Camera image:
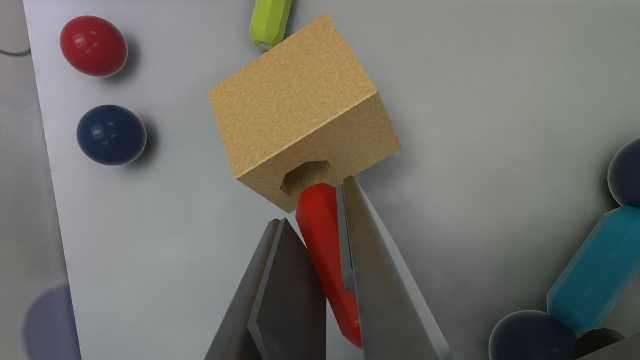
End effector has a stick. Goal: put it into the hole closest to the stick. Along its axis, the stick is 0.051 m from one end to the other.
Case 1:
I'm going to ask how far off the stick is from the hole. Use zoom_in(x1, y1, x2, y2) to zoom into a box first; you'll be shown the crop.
zoom_in(250, 120, 400, 270)
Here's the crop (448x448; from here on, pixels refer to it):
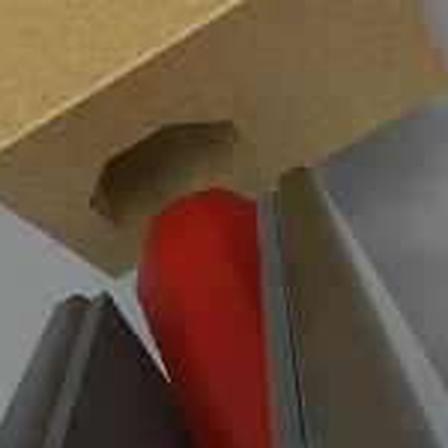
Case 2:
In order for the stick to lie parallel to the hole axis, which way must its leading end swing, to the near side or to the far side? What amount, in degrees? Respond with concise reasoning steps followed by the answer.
If it were straight, the stick would be seen about 60° from end-on
It's seen about 64° from end-on
Its back end leans 64 - 60 = 4° to the far side, so its leading end points to the near side
So: 4° to the far side
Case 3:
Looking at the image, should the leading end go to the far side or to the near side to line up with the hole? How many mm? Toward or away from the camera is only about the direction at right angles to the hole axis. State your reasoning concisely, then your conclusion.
Leading end at x=192, y=215, hole at x=173, y=176
Gap along the axis ≈ 3.3 mm
Pushed straight in, it lands at x=181, y=192
Its miss has a component of 18.0 px to the far side
Scale that way ≈ 4.65 px/mm
Offset = 18.0 / 4.65 = 3.9 mm
So: 3.9 mm to the near side
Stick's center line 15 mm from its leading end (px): x=244, y=331
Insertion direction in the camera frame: [-0.36, -0.78, 0.52]
